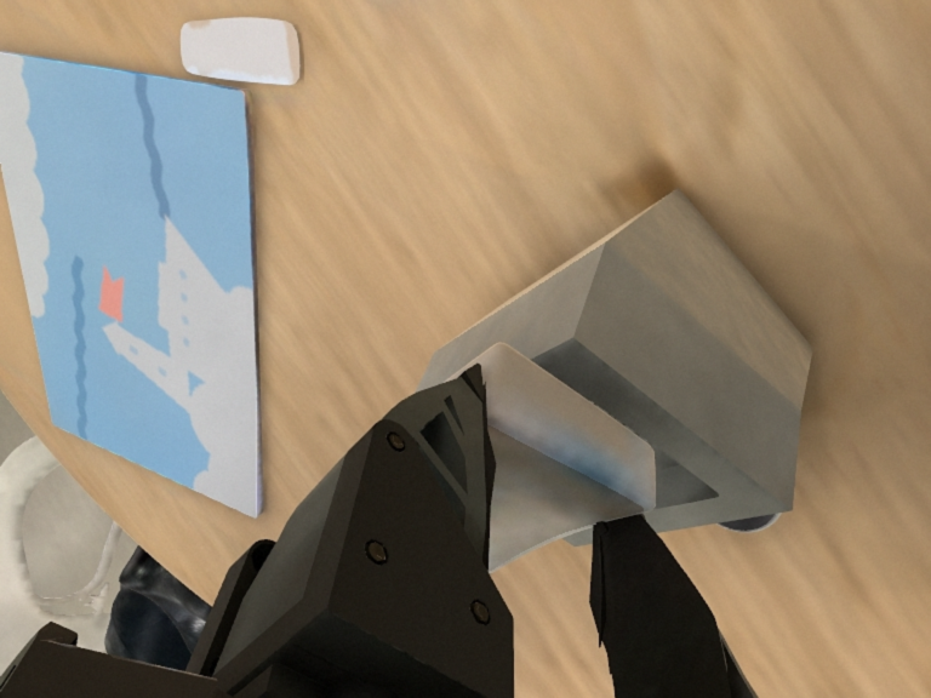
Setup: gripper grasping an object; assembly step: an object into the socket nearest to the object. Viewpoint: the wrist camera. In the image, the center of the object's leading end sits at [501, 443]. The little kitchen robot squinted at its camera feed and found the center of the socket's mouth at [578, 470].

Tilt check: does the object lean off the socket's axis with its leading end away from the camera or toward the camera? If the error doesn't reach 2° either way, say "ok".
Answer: Away
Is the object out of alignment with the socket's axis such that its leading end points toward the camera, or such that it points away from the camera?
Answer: Away
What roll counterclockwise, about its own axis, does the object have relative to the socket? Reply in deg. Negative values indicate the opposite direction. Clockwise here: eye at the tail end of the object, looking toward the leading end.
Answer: 0.3
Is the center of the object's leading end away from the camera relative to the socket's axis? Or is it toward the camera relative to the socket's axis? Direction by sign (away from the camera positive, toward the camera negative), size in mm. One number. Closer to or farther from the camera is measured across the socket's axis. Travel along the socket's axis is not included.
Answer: -28.6
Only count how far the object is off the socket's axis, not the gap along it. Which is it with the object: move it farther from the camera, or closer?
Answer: Move it farther from the camera, 28.6 mm.
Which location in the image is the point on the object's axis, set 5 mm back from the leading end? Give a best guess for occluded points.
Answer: [498, 458]
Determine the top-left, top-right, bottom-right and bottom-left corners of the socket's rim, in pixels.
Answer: [456, 448], [588, 393], [722, 496], [571, 526]
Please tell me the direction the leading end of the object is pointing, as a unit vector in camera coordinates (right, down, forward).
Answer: [0.21, -0.67, 0.71]
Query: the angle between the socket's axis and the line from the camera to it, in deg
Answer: 61.9°
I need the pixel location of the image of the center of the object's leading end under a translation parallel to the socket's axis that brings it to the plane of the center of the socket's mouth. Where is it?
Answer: [518, 398]
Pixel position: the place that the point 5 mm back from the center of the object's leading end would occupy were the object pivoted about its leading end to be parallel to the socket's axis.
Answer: [495, 459]
